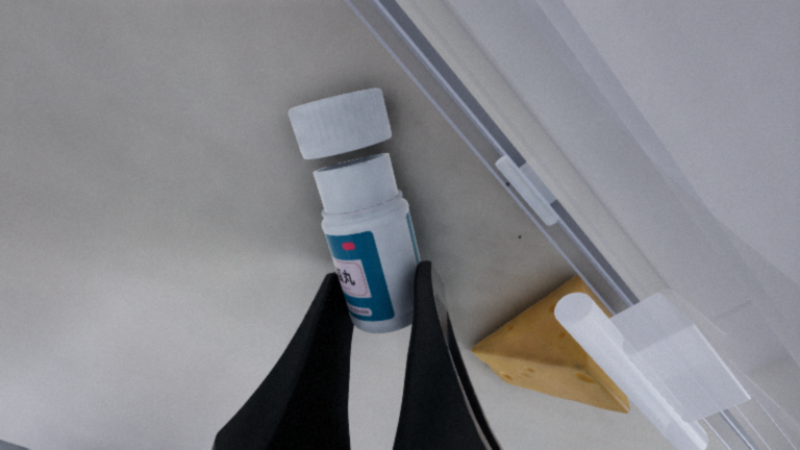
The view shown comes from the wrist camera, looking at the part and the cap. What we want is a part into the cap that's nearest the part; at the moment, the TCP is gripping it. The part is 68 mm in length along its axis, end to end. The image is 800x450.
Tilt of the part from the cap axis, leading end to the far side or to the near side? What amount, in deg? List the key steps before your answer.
Leading end at (351, 162)
50 mm back along its center line: (381, 274)
If it were straight, that would be at (382, 270)
The difference has a component of 4.0 px to the near side
At about 1.07 px/mm, that's 4.0 / 1.07 = 3.7 mm
Its back end leans asin(3.7 / 50) = 4° that way, so its leading end points to the far side
=> far side, 4°

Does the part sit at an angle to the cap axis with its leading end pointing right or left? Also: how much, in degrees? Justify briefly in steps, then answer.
Leading end at (351, 162)
50 mm back along its center line: (381, 274)
If it were straight, that would be at (382, 270)
The difference has a component of 1.3 px left
At about 2.25 px/mm, that's 1.3 / 2.25 = 0.6 mm
Its back end leans asin(0.6 / 50) = 1° that way, so its leading end points right
=> right, 1°

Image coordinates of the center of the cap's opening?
(348, 146)

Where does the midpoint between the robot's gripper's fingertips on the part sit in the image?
(382, 276)

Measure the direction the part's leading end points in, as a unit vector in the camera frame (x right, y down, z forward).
[-0.22, -0.93, -0.29]

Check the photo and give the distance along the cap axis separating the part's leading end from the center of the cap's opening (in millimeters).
6.0 mm

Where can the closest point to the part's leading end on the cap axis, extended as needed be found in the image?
(352, 161)

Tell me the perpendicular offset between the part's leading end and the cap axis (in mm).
1.8 mm

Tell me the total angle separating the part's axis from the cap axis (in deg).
4°
